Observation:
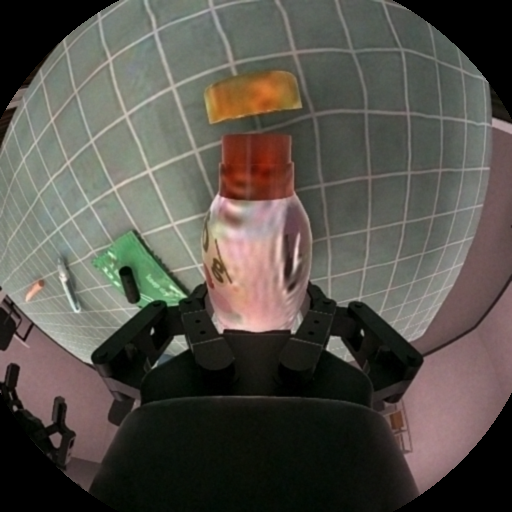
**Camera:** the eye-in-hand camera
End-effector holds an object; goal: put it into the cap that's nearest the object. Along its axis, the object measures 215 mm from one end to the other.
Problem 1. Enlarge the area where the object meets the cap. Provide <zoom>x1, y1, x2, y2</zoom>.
<zoom>130, 10, 410, 290</zoom>
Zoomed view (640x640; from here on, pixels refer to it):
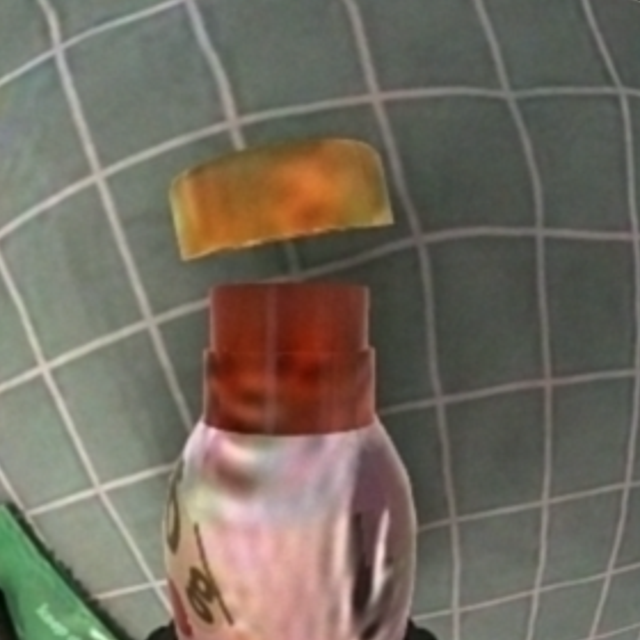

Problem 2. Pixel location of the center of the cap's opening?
[286, 236]

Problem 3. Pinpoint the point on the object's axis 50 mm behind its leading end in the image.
[291, 491]

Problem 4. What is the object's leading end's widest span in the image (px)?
159 px

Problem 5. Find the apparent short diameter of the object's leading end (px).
10 px

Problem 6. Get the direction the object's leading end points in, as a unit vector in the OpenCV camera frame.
[-0.01, -0.86, -0.52]

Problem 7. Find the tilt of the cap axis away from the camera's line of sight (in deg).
88°

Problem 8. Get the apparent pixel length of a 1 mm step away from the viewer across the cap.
0.2

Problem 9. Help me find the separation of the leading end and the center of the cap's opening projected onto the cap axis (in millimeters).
11 mm

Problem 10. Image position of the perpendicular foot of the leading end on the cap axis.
[297, 285]

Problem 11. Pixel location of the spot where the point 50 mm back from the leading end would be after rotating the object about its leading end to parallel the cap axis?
[325, 477]

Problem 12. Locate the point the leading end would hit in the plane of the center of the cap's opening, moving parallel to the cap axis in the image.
[279, 238]

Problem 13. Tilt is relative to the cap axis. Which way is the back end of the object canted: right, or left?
It's canted left.

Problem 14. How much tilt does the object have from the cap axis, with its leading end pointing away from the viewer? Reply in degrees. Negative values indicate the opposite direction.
+8

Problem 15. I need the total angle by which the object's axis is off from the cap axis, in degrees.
13°
